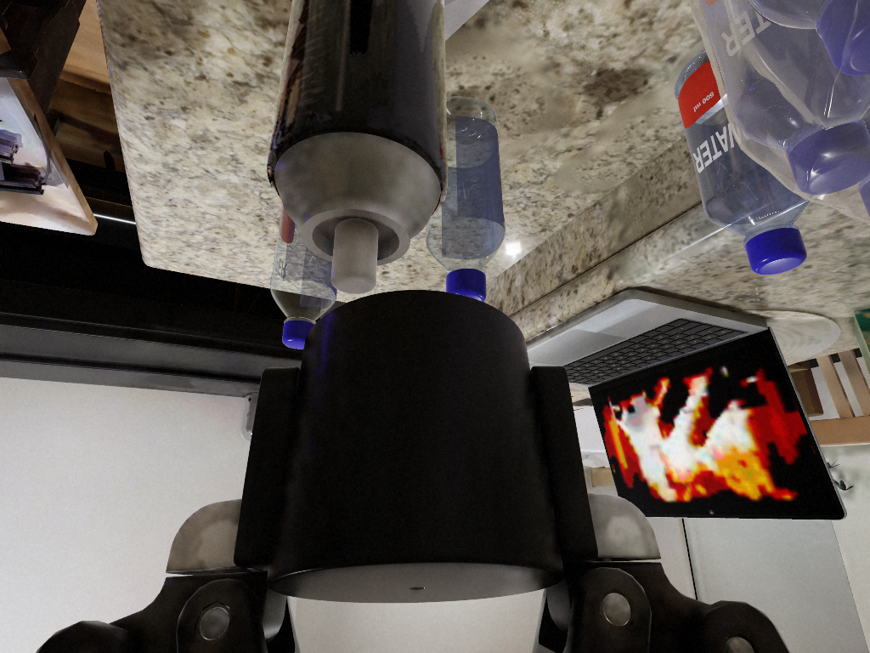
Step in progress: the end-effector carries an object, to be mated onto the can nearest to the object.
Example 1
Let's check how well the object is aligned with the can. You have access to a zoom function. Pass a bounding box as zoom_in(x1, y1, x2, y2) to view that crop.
zoom_in(190, 150, 590, 550)
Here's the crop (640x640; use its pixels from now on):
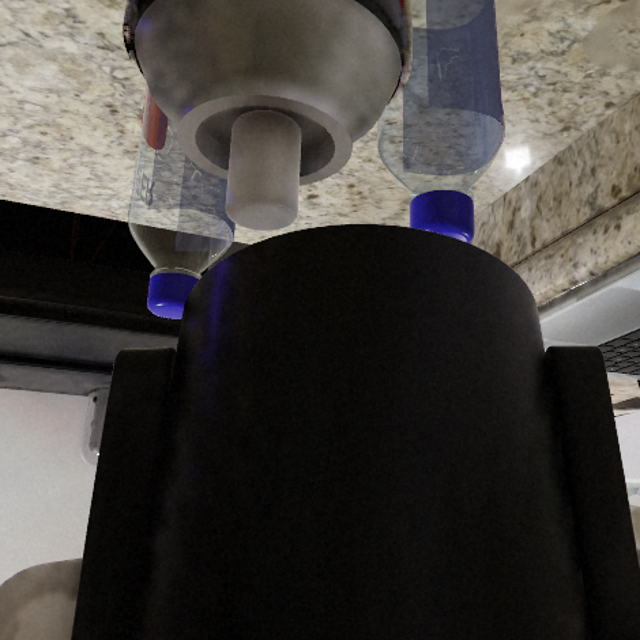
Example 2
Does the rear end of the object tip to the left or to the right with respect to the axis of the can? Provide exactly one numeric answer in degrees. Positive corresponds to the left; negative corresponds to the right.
0
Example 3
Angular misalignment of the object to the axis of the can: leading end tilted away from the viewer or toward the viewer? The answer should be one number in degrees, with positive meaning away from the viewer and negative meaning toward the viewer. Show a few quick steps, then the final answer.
If it were straight, the object would be seen about 73° from end-on
It's seen about 58° from end-on
Its rear end leans 73 - 58 = 15° toward the viewer, so its leading end points away from the viewer
Answer: 15
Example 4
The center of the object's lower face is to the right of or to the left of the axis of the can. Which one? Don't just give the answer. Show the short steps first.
Leading end at [362, 335], can at [261, 218]
Gap along the axis ≈ 22.7 mm
Pushed straight on, it lands at [363, 198]
Its miss has a component of 100.8 px to the right
Scale that way ≈ 6.19 px/mm
Offset = 100.8 / 6.19 = 16.3 mm
Answer: Right
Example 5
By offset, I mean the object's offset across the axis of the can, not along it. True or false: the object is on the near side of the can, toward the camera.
True
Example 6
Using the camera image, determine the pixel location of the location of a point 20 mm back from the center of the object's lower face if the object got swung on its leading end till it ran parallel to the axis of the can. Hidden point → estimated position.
[361, 474]
